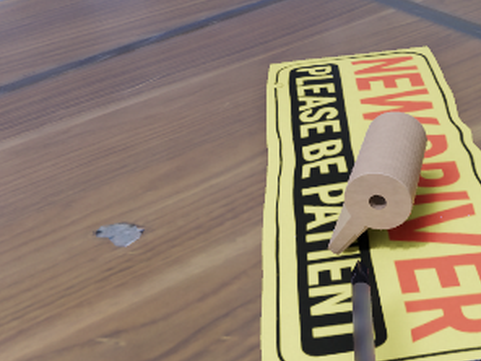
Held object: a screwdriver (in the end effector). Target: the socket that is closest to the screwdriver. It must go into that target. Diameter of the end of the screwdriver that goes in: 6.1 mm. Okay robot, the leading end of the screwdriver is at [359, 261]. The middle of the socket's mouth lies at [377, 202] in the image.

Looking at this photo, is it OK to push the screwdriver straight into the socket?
No. Tilt the screwdriver's back end 12.4° left and 4.5° away from the camera, pivoting on its leading end. Then push it straight in.
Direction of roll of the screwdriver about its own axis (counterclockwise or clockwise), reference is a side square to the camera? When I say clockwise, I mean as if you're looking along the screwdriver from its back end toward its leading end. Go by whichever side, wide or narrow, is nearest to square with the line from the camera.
Clockwise
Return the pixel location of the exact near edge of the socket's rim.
[379, 195]
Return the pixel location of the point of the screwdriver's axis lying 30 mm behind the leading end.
[362, 324]
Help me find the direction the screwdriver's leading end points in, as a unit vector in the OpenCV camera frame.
[0.02, -0.61, 0.79]
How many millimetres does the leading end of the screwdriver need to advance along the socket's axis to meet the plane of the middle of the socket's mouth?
35 mm
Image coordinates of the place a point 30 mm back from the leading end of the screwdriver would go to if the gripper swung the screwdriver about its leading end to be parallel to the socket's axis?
[340, 325]
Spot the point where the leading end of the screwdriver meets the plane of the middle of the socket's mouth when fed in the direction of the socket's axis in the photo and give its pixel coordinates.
[376, 202]
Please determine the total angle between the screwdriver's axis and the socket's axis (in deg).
13.2°
